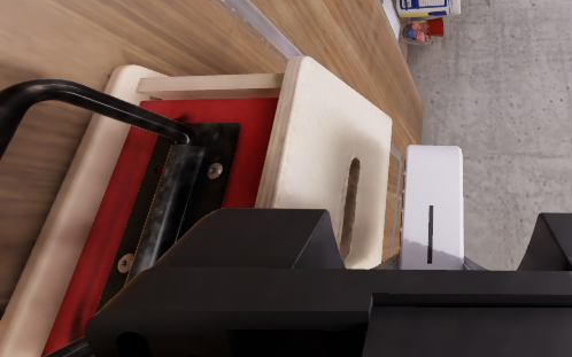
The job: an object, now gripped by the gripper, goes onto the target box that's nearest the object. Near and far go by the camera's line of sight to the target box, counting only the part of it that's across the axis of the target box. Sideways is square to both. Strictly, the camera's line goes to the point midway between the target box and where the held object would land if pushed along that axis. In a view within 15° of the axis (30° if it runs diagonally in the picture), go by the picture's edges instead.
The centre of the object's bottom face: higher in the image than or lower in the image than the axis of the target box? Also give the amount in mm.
7.6 mm lower

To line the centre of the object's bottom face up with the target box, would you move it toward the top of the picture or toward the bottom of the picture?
Up

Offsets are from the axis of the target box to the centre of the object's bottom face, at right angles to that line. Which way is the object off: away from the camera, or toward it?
toward

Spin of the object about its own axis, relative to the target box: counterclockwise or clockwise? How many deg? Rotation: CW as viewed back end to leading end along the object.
0.7° clockwise

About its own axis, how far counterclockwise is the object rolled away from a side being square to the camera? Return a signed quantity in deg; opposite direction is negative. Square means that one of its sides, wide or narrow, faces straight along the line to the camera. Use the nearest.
5.5

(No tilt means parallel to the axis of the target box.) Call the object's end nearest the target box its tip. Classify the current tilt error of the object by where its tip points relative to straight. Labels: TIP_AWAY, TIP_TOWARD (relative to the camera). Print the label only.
TIP_TOWARD

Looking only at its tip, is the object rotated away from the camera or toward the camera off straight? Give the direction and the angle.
Toward the camera, 9.7°
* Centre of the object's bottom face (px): (407, 220)
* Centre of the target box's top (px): (350, 205)
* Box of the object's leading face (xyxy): [391, 142, 414, 347]
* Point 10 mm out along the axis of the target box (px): (365, 205)
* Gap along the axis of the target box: 41.0 mm
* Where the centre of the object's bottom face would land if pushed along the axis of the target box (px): (341, 218)
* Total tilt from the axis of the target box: 9.7°
